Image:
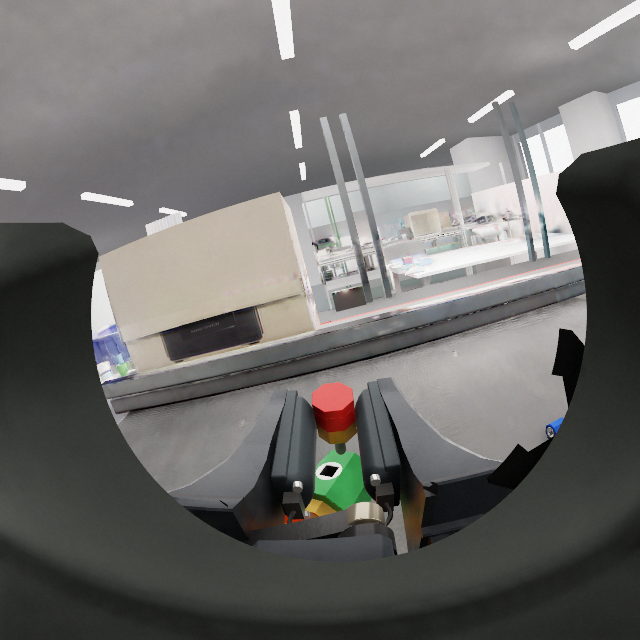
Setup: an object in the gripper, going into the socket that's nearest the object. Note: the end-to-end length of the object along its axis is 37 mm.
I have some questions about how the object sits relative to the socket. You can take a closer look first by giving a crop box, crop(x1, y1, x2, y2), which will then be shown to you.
crop(280, 390, 390, 500)
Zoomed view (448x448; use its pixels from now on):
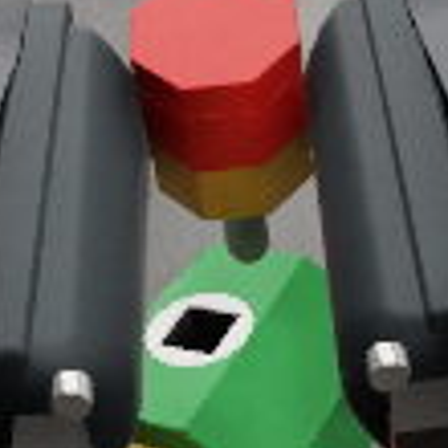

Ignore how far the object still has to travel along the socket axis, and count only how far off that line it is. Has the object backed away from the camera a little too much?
No

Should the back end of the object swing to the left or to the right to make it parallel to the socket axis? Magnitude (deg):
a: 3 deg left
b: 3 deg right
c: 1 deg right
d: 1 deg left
a

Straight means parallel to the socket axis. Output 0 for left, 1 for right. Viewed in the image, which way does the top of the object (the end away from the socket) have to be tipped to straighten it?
0

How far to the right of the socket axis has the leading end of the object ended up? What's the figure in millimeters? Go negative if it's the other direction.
8.1

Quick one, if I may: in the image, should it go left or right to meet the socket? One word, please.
left

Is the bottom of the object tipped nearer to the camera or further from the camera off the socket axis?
Further

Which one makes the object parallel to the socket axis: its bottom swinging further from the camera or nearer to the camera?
Nearer

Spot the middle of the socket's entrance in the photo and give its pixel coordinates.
(199, 328)

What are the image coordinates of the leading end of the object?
(249, 252)

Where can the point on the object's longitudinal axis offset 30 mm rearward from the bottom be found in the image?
(221, 75)

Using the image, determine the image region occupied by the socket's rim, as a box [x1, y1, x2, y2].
[161, 306, 236, 351]

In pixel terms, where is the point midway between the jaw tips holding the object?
(223, 67)

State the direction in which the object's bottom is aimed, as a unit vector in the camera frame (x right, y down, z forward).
[0.14, 0.86, 0.50]

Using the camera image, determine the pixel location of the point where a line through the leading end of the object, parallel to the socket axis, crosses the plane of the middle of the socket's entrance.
(267, 315)
